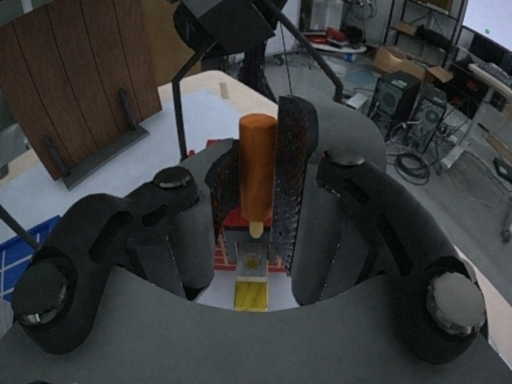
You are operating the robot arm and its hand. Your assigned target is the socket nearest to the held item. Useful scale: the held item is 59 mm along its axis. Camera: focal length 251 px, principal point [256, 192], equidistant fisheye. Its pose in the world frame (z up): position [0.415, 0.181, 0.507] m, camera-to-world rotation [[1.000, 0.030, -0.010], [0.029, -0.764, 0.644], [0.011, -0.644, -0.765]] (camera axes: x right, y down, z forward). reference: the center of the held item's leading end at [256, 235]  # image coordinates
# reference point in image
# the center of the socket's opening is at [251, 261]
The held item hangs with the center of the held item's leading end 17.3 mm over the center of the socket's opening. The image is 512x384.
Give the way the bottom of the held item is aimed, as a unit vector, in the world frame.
[0.01, -0.20, -0.98]

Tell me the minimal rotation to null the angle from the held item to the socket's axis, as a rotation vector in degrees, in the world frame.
[11, 0, 0]

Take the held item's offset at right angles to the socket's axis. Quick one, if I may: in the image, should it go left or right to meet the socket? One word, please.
left

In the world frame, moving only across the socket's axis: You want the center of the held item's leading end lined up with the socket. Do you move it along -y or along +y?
-y

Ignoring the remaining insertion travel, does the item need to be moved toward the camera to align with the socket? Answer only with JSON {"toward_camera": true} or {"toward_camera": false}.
{"toward_camera": true}

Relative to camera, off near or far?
Far

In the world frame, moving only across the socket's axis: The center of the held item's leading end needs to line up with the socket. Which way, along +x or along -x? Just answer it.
-x

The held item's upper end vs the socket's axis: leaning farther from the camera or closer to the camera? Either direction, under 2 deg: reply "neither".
Farther

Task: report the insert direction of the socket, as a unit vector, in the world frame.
[0.00, 0.00, -1.00]

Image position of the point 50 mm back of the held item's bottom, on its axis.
[257, 142]

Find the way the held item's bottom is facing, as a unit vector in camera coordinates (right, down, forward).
[-0.01, 0.78, 0.62]

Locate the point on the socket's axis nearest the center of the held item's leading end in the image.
[251, 246]

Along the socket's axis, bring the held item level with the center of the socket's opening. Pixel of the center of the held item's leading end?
[255, 251]
